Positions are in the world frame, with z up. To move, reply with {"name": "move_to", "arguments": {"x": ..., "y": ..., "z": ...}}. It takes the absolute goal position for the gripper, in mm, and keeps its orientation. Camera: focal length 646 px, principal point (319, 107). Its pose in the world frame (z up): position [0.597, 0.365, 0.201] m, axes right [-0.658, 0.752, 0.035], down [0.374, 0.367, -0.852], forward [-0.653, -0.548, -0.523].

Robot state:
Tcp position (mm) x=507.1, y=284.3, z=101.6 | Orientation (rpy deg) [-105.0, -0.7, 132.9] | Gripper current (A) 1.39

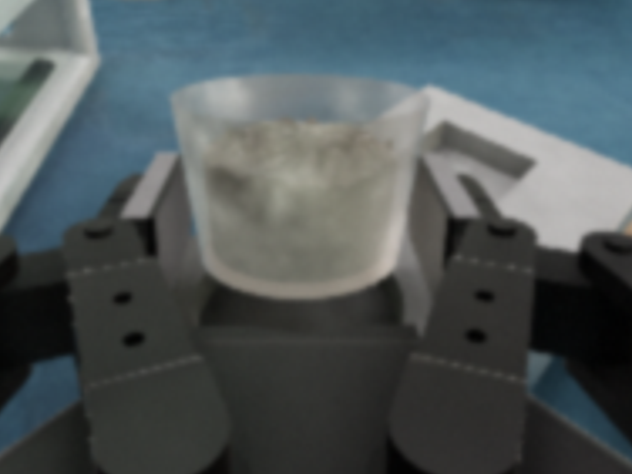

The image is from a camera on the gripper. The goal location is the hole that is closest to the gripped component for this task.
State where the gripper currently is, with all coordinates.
x=507.1, y=284.3, z=101.6
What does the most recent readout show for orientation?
[-105.0, -0.7, 132.9]
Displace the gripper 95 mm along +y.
{"name": "move_to", "arguments": {"x": 507.1, "y": 379.3, "z": 101.6}}
